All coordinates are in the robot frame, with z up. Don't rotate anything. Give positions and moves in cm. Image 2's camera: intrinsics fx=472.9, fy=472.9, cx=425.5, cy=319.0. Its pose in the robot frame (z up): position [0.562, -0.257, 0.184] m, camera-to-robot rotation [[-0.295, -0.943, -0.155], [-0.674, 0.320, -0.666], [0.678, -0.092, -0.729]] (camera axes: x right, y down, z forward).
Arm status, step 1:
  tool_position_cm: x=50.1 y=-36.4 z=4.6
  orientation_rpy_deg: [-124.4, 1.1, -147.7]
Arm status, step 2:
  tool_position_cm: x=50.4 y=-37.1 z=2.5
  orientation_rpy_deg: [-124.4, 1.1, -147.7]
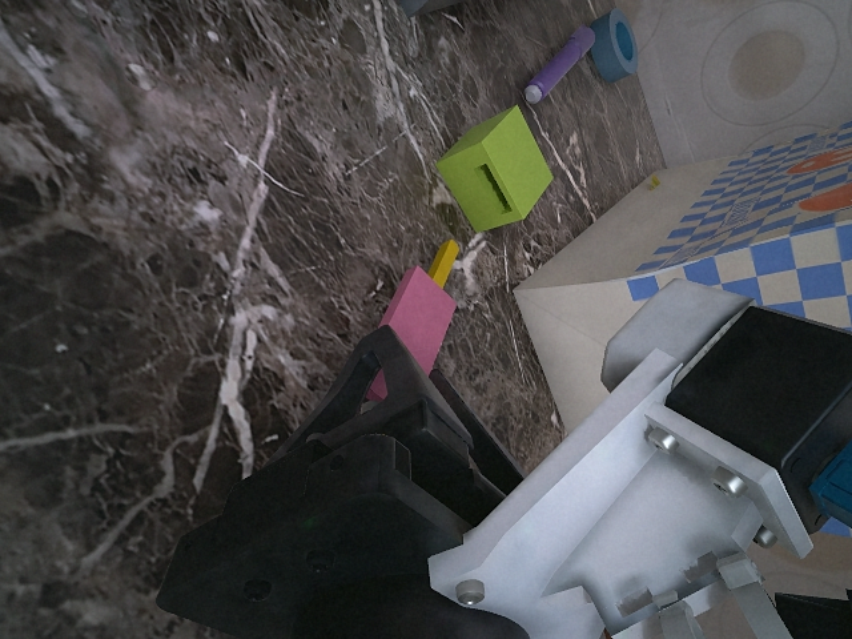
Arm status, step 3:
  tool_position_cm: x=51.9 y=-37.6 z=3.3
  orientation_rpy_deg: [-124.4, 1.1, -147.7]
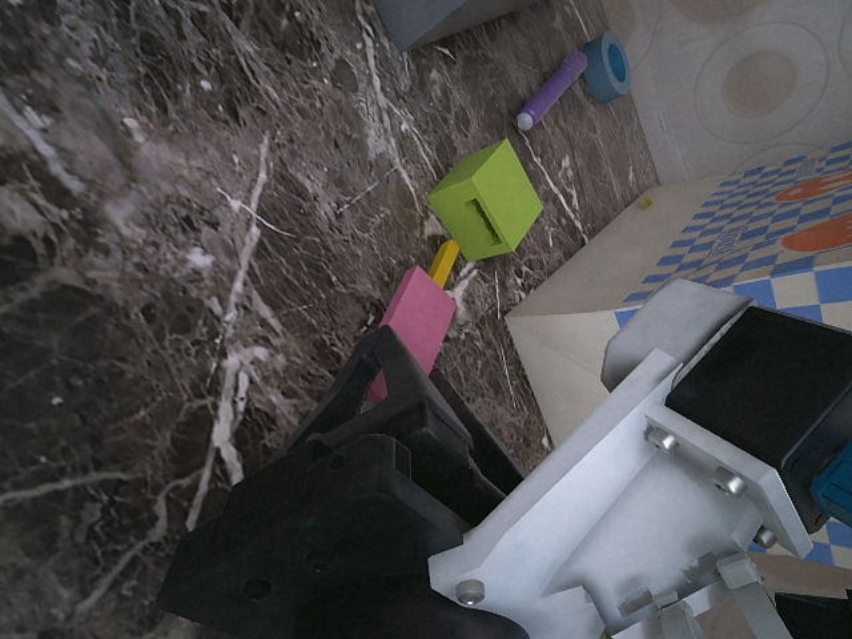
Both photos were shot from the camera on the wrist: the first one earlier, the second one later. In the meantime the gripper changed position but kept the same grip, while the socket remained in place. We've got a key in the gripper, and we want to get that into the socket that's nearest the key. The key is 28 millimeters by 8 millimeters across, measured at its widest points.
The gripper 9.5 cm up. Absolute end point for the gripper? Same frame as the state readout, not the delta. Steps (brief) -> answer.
Now at x=51.9 y=-37.6 z=3.3
Move by x=0.0 y=0.0 z=9.5
x: 51.9 + 0.0 = 51.9
y: -37.6 + 0.0 = -37.6
z: 3.3 + 9.5 = 12.8
Final answer: x=51.9 y=-37.6 z=12.8

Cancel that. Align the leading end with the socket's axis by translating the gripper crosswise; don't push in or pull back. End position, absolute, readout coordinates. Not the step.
x=51.5 y=-37.8 z=3.7
